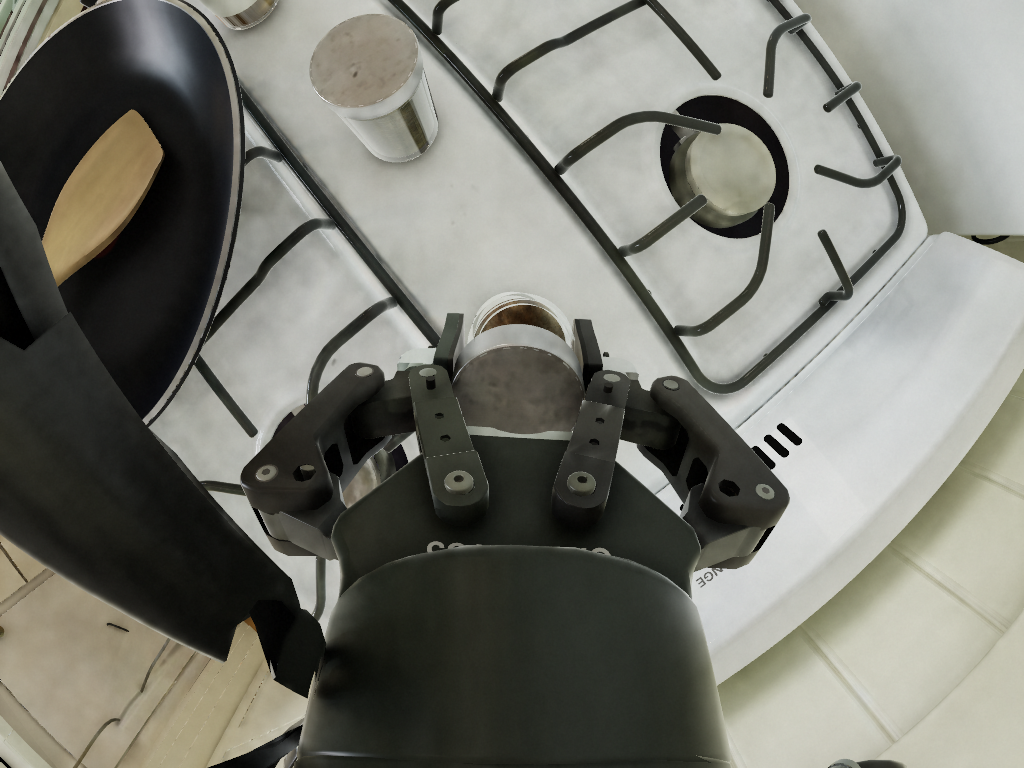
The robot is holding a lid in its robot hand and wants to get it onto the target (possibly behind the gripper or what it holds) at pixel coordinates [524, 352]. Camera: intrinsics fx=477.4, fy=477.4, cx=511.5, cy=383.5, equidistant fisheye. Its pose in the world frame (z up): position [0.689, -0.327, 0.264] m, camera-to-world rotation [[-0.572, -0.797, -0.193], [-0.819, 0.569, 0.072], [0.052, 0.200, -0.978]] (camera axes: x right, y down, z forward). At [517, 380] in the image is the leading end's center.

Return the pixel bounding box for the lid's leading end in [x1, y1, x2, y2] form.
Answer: [453, 323, 581, 429]
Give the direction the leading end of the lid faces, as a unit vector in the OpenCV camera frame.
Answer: [0.02, -0.57, 0.82]
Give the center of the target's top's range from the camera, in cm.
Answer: 17.6 cm
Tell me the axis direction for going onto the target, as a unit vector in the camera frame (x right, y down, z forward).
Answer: [-0.05, -0.20, 0.98]
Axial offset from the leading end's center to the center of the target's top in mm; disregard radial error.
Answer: Unclear when looking along the axis: about 1 to 20 mm. A look from the side would help.
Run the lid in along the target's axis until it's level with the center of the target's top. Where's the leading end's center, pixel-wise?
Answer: [515, 374]
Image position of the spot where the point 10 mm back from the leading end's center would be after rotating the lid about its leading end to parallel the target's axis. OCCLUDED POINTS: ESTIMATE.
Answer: [519, 386]
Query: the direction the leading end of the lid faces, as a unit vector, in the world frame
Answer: [0.29, -0.28, -0.92]
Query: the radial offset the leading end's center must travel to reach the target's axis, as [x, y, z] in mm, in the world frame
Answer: [4.8, -7.4, 0.0]
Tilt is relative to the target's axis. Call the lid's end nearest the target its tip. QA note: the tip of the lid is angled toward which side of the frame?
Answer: Right
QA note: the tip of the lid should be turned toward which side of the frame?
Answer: Left
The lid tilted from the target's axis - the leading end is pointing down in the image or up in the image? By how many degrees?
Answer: 23° up
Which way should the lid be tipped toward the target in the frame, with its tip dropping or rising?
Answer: dropping
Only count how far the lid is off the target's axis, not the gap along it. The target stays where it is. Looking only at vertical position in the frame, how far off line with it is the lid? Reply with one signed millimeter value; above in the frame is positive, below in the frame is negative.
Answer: -8 mm
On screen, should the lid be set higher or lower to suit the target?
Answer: higher
